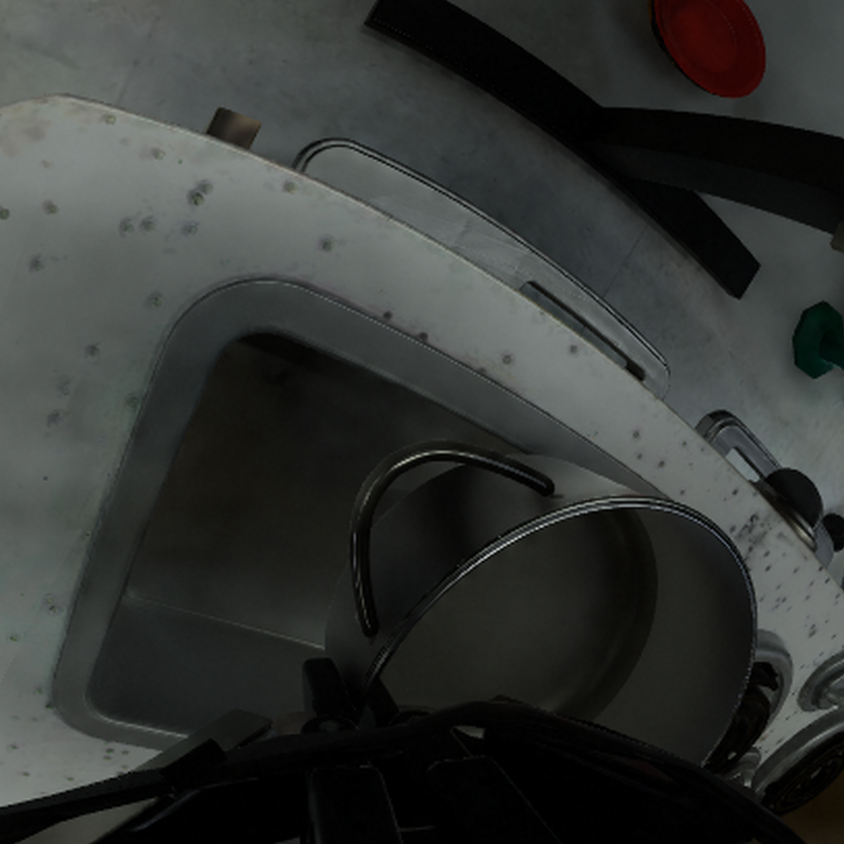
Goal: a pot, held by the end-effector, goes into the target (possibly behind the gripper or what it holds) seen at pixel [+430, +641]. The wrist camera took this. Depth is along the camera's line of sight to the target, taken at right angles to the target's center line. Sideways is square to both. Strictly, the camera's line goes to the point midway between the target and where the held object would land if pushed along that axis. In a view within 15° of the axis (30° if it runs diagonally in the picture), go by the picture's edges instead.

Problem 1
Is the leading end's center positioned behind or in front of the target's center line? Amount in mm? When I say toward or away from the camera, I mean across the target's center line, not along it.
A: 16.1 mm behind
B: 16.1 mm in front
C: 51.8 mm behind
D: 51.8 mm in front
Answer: B
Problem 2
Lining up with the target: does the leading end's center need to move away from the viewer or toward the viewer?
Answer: away
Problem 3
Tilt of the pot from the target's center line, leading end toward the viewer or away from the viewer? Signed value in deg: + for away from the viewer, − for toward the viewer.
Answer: 10
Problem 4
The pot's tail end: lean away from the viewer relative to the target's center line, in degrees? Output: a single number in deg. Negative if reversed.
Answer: -10
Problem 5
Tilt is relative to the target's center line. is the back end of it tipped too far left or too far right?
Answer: right
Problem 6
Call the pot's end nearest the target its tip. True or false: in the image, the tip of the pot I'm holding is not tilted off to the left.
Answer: False
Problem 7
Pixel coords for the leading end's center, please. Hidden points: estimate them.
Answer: (489, 616)
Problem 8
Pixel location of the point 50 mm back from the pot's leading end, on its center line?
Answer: (557, 705)
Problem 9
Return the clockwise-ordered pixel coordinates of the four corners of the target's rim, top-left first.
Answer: (235, 315), (719, 579), (506, 796), (78, 715)
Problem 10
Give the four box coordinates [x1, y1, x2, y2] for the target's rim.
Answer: [78, 315, 719, 796]
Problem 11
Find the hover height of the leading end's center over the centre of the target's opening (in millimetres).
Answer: 16.8 mm
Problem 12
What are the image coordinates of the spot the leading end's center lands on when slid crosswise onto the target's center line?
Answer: (443, 673)
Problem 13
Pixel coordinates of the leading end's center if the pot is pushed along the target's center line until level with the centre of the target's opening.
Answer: (473, 585)
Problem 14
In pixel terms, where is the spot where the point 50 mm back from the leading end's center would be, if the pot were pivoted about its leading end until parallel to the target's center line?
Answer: (547, 731)
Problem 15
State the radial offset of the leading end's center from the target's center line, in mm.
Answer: 28.3 mm
